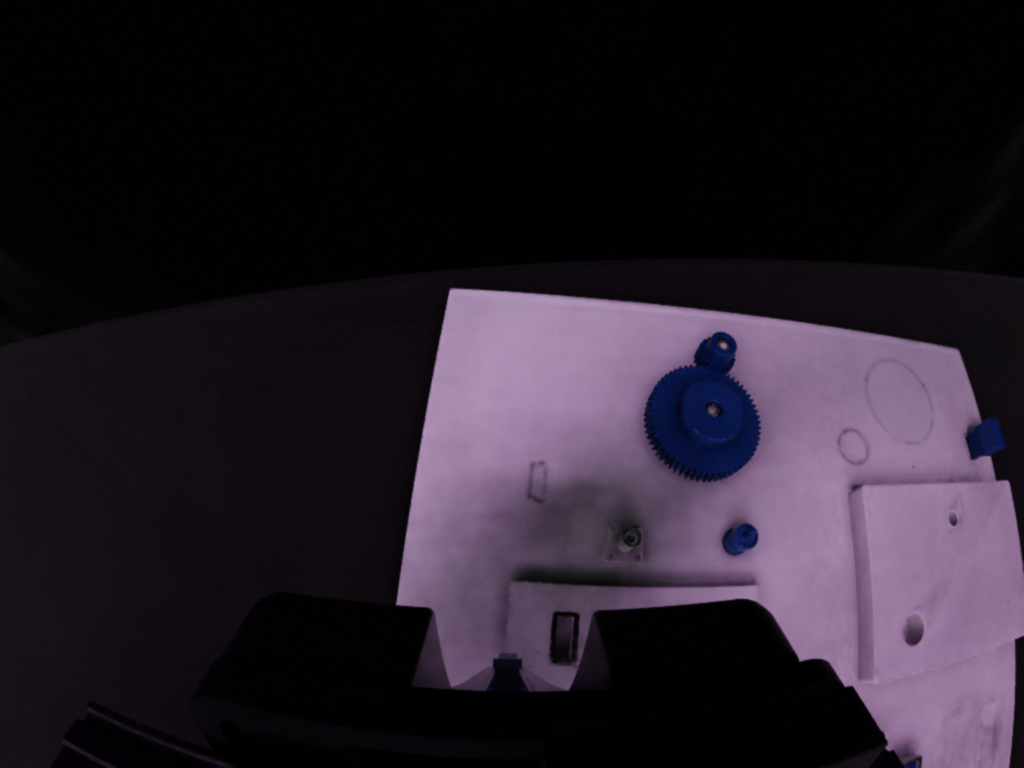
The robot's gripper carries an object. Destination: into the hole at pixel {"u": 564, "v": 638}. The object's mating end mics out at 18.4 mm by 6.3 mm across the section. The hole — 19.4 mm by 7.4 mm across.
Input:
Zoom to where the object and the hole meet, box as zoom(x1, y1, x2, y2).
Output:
zoom(400, 540, 620, 760)
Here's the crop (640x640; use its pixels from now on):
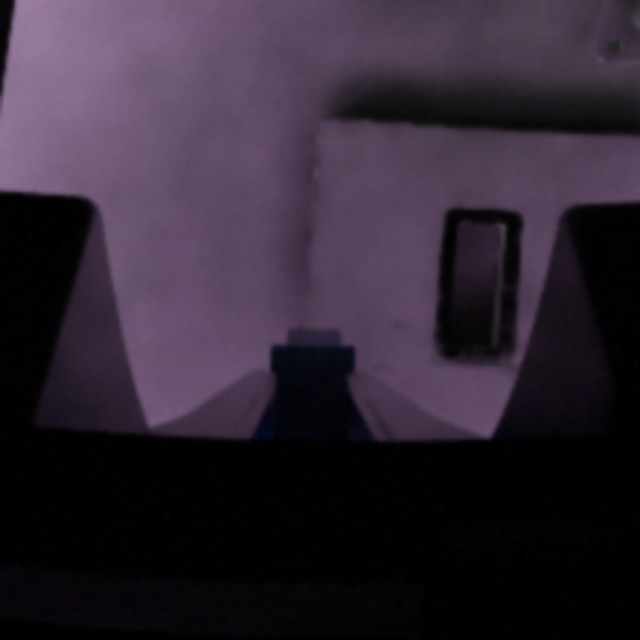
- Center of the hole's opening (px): (477, 286)
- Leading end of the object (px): (313, 400)
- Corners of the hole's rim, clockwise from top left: (457, 221), (507, 223), (498, 351), (447, 348)
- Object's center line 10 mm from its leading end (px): (312, 427)
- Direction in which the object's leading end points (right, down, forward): [0.01, 0.26, 0.97]
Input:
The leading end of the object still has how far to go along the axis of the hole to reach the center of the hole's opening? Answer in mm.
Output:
Can't tell exactly from nearly end-on: about 34 to 57 mm. A side view would help.
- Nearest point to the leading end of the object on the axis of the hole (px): (510, 292)
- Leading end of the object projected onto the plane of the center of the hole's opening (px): (316, 374)
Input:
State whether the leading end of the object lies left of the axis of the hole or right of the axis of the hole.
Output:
Left
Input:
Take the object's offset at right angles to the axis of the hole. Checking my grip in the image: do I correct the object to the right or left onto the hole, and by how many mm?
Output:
Right, 23.4 mm
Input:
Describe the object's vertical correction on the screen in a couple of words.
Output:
Move it up
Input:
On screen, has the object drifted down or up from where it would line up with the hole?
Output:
Down
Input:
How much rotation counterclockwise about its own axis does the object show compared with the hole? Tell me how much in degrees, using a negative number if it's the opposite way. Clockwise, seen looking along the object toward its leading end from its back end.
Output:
4
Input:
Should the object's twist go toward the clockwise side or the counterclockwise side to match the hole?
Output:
clockwise
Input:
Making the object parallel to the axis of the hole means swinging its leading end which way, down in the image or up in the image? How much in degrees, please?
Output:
13° down
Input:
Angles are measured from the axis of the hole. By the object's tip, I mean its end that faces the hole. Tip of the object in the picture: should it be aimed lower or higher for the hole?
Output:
lower
